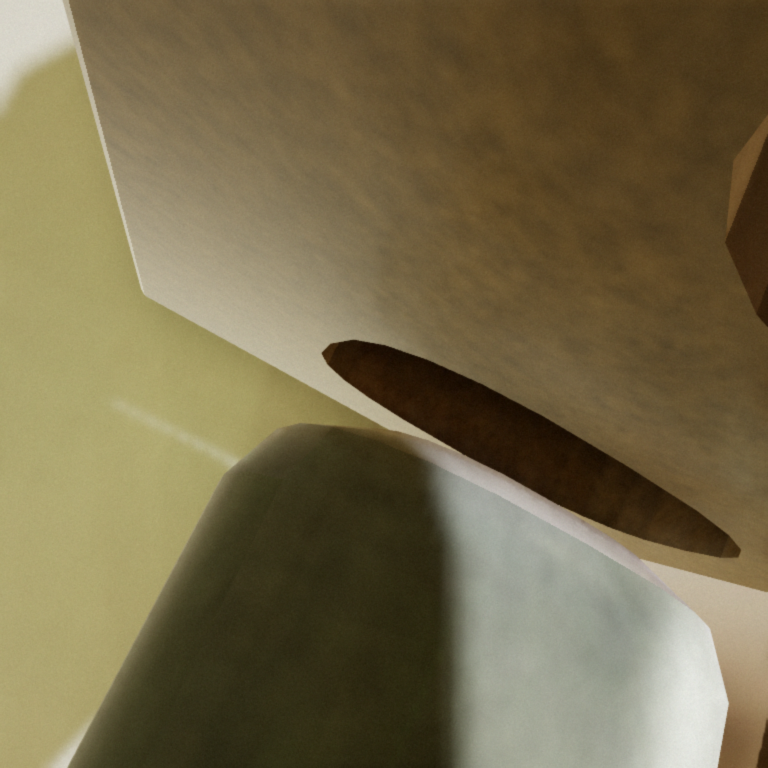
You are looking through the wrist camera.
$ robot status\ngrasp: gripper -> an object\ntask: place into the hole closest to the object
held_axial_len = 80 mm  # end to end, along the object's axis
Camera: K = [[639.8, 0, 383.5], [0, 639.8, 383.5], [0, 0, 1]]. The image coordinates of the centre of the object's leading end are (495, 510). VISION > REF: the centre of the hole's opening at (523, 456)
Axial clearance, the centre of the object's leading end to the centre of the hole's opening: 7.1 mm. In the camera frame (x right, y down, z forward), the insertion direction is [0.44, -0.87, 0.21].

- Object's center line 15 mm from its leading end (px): (436, 680)
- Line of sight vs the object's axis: 75°
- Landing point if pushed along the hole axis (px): (526, 439)
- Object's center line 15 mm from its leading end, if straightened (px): (424, 672)
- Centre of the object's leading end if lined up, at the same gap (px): (496, 520)

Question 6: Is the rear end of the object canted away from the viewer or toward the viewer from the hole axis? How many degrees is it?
9° toward

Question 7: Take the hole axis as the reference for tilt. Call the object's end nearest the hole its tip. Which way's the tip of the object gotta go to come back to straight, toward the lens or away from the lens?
Toward

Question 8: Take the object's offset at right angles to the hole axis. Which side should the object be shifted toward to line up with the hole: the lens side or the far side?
the far side

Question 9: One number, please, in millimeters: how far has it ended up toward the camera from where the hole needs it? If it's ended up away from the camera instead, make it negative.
+7.8 mm

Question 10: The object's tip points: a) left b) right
a
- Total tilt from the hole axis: 10°
